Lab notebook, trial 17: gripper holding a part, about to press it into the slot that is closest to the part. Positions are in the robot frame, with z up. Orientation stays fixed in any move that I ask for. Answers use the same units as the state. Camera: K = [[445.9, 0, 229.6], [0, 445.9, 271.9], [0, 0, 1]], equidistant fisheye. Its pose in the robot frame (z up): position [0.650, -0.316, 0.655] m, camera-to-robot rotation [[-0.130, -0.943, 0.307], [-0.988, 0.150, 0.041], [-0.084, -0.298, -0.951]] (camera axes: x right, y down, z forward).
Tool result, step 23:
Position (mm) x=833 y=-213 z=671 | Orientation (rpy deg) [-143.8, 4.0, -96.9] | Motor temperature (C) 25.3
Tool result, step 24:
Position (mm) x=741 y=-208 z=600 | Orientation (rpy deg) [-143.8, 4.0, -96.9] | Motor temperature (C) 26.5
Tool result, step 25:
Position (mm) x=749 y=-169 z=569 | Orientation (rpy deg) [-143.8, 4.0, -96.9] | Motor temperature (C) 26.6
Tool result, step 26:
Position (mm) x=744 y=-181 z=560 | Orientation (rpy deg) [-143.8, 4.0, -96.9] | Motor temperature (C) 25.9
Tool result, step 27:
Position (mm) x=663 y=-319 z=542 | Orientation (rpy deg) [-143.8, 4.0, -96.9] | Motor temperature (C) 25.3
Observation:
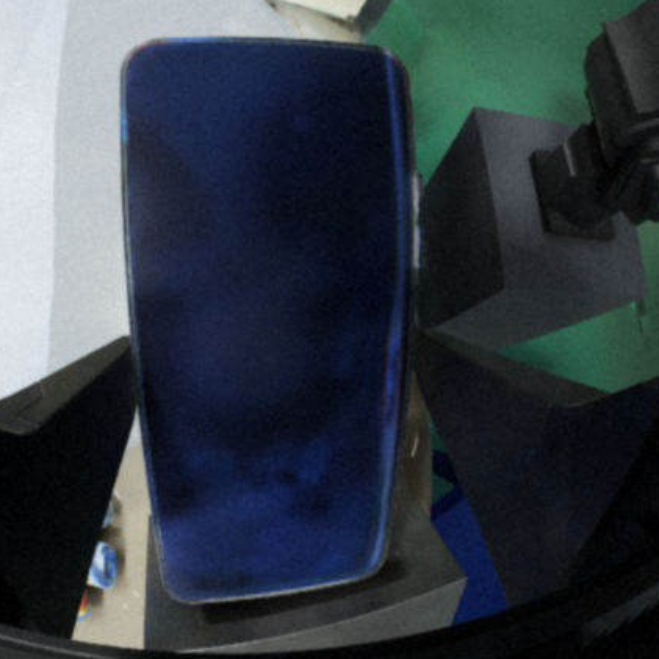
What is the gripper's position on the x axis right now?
663
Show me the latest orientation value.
[-143.8, 4.0, -96.9]
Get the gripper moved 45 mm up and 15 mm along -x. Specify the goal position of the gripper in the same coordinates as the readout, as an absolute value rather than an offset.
x=648 y=-319 z=587
